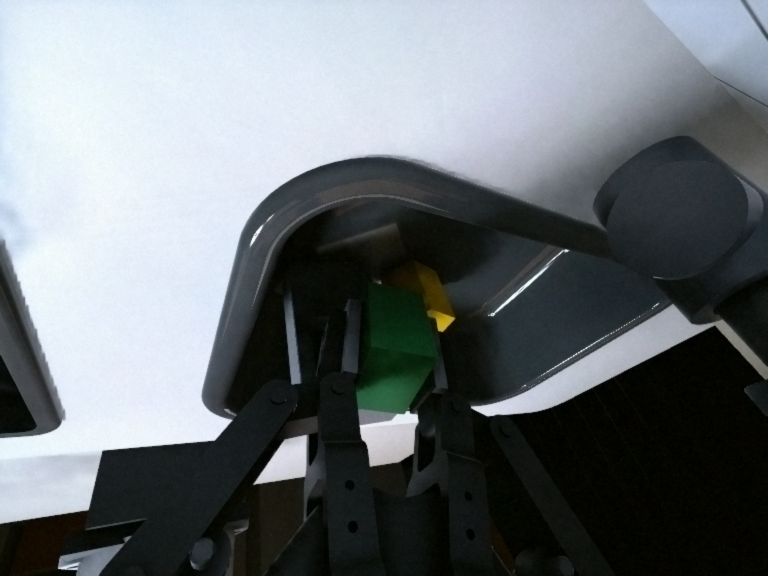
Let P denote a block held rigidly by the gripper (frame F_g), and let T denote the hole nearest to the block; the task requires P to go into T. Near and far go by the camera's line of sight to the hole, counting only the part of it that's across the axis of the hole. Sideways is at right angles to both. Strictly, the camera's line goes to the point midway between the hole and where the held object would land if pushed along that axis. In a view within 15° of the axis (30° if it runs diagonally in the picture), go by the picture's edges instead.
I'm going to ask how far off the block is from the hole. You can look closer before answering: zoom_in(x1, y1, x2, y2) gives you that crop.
zoom_in(260, 280, 550, 570)
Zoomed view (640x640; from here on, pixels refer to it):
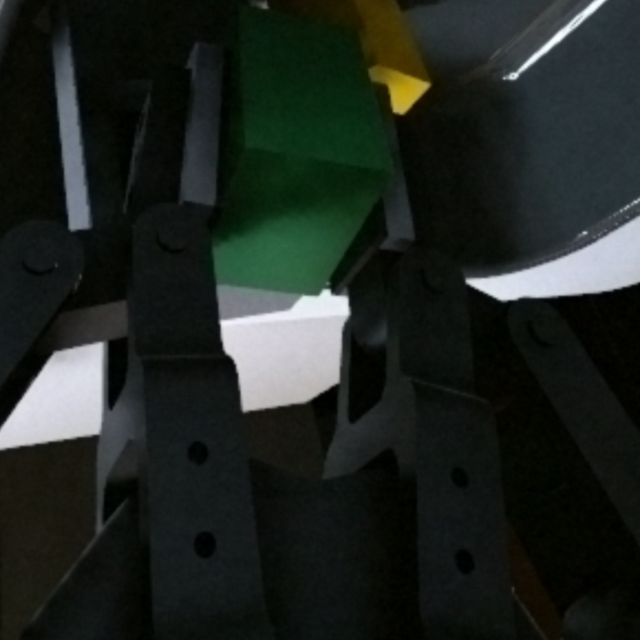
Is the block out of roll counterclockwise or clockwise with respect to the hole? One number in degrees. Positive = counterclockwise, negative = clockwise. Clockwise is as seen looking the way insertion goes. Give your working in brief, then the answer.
Across its leading end, its midline runs from [187, 197] to [307, 216]
Matched to the hole, that would run from [189, 211] to [304, 204]
So it's rolled about 14° clockwise
Final answer: -14
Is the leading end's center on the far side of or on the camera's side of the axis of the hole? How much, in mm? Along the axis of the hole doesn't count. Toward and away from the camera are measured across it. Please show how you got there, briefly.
Leading end at [248, 207], hole at [182, 156]
Gap along the axis ≈ 8.1 mm
Pushed straight in, it lands at [237, 224]
Its miss has a component of 32.1 px towards the camera
Scale that way ≈ 4.01 px/mm
Offset = 32.1 / 4.01 = 8.0 mm
Final answer: Camera's side, 8.0 mm
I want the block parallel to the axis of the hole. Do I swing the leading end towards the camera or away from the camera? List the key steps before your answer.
Leading end at [248, 207]
30 mm back along its center line: [297, 105]
If it were straight, that would be at [298, 132]
The difference has a component of 25.1 px away from the camera
At about 4.29 px/mm, that's 25.1 / 4.29 = 5.9 mm
Its back end leans asin(5.9 / 30) = 11° that way, so its leading end points towards the camera
Final answer: Away
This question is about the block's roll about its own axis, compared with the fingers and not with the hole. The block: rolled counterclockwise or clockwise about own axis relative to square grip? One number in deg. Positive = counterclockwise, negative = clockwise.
1
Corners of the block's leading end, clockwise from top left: [188, 129], [298, 148], [319, 298], [185, 281]
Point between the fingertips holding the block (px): [278, 116]
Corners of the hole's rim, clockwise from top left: [107, 80], [224, 78], [263, 236], [131, 251]
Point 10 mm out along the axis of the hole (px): [193, 132]
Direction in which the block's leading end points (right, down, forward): [-0.32, 0.77, 0.56]
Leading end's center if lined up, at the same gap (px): [191, 137]
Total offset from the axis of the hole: 19.5 mm
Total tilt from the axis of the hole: 12°
